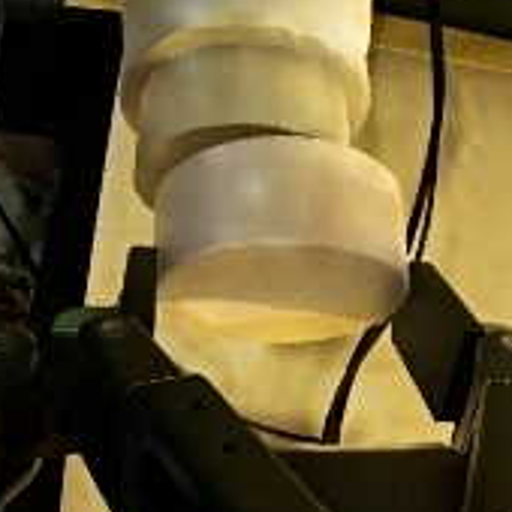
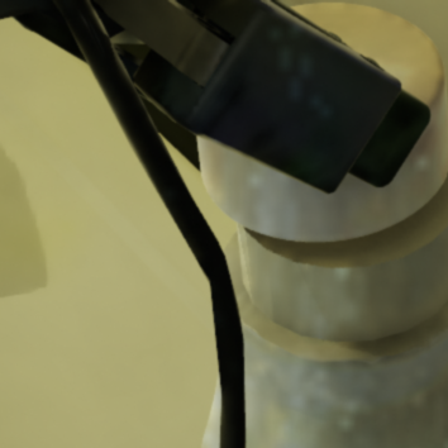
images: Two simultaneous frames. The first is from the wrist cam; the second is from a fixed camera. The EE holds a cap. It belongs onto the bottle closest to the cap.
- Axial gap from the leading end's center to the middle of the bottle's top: 3 mm
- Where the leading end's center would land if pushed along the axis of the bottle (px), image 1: (278, 192)
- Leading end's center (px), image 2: (326, 161)
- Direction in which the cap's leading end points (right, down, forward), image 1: [0.03, -0.87, 0.49]
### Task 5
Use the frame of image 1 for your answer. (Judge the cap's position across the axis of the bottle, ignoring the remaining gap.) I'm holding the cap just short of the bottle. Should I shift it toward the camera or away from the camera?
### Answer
I should shift it toward the camera.
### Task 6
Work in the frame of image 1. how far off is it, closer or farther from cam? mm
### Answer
farther, 2 mm
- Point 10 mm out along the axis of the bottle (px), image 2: (345, 159)
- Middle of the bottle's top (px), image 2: (346, 191)
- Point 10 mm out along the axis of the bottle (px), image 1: (242, 223)
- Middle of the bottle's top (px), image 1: (243, 188)
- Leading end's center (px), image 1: (278, 204)
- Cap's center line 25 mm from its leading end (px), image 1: (280, 296)
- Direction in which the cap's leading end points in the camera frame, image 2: [0.11, 0.72, 0.68]
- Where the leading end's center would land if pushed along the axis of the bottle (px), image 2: (327, 171)
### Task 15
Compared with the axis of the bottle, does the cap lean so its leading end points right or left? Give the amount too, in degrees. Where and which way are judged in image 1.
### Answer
Left, 1°
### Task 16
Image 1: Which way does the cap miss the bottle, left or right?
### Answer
right
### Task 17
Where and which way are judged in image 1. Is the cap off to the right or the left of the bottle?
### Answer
It's off to the right.
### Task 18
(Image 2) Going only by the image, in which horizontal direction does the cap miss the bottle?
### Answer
Leftward
